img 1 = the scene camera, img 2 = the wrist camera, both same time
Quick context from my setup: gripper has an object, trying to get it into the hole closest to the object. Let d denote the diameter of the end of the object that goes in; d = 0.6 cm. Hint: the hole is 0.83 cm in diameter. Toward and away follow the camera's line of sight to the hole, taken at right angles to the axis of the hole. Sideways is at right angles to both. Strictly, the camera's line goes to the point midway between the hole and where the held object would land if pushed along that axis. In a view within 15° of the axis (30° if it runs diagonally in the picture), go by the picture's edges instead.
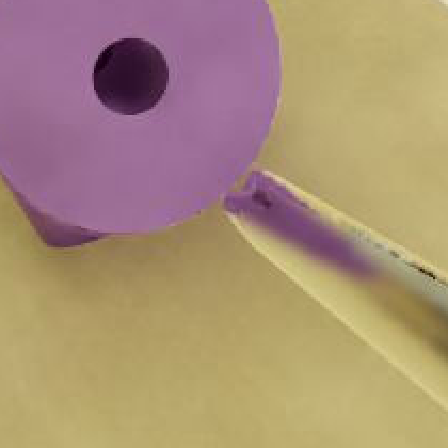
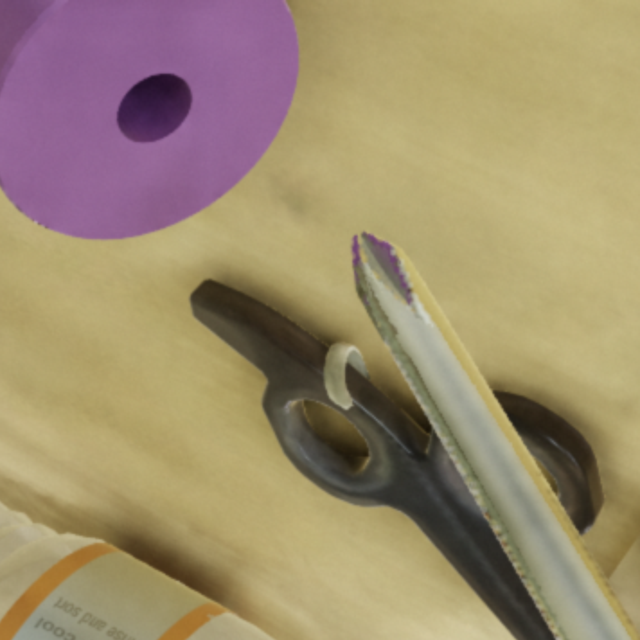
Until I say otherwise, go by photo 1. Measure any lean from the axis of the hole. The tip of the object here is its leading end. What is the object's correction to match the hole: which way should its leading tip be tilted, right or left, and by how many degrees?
Left, 6 degrees
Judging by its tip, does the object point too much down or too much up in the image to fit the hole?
down
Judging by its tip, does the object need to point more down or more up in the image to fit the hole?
up
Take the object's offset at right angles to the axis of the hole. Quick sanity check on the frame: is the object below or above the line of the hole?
Below
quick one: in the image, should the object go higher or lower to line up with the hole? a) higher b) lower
a
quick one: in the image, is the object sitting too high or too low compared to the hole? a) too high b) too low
b
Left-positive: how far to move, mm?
4.5 mm
